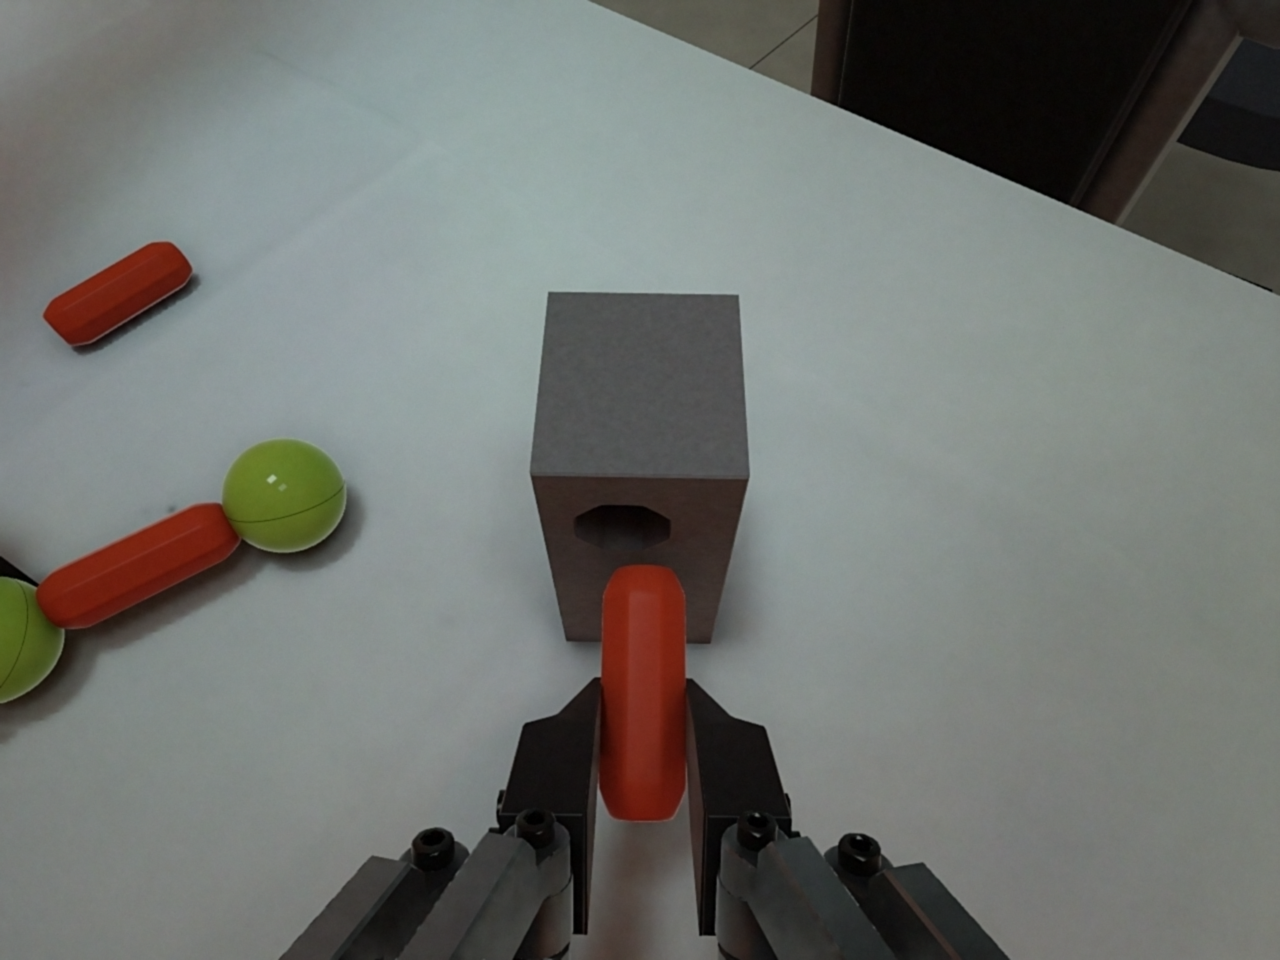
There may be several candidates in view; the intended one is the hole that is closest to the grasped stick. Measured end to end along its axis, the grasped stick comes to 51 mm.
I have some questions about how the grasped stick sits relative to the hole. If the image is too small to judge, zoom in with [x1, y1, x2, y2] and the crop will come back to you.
[310, 460, 810, 960]
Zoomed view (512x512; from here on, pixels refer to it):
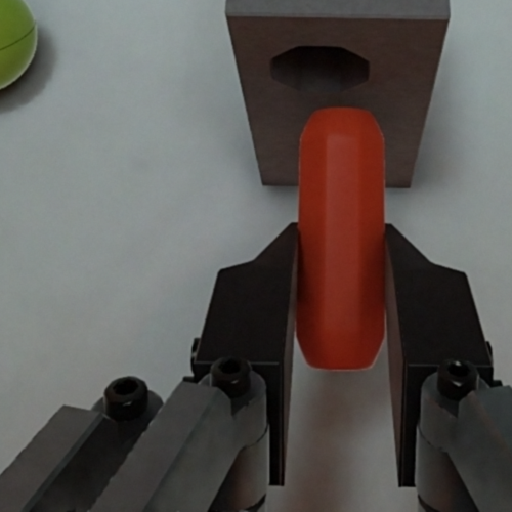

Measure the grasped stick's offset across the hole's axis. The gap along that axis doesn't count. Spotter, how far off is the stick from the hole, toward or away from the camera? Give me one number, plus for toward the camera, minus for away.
-5.9 mm

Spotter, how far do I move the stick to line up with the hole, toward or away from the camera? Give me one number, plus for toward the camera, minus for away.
+5.9 mm

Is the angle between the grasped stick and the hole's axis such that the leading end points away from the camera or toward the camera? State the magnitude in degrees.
toward, 12 deg

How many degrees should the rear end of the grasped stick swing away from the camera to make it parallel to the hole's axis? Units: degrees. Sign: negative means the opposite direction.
-12

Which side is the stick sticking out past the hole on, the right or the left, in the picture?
right

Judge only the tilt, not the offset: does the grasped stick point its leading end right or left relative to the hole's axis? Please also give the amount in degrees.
left, 1 deg
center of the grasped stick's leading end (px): [342, 112]
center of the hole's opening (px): [319, 70]
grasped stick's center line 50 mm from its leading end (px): [339, 363]
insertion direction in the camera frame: [0.02, -0.86, 0.51]
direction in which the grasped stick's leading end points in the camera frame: [0.01, -0.95, 0.32]

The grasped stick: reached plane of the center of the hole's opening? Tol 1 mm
no
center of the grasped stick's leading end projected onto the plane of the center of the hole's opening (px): [342, 83]
